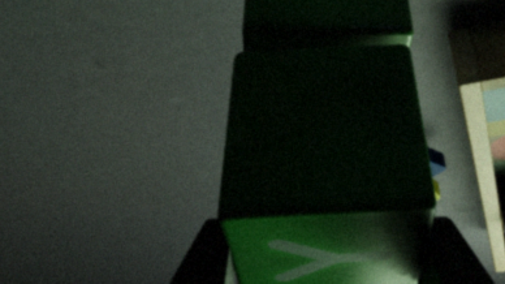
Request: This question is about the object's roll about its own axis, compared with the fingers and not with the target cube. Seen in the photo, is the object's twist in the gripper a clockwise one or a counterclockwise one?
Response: It's a counterclockwise twist.

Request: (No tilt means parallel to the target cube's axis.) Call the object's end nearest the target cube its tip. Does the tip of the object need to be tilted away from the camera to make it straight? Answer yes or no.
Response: no

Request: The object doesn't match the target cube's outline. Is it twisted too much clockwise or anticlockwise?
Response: anticlockwise

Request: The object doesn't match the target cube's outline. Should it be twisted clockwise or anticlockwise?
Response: clockwise
